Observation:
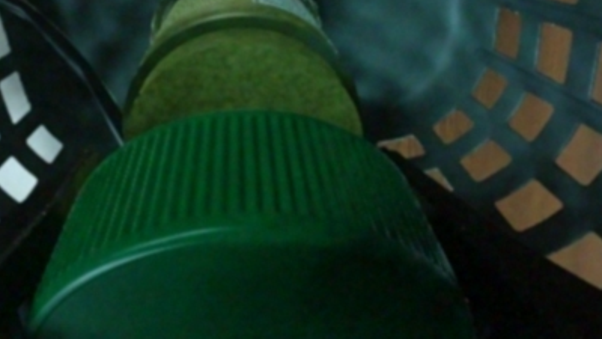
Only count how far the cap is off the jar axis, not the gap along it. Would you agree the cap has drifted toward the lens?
No
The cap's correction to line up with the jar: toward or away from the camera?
Toward
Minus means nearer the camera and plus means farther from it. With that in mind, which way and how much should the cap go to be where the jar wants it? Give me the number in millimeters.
-4.5 mm
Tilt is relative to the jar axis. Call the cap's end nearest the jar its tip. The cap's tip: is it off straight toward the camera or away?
Toward, by 6°.
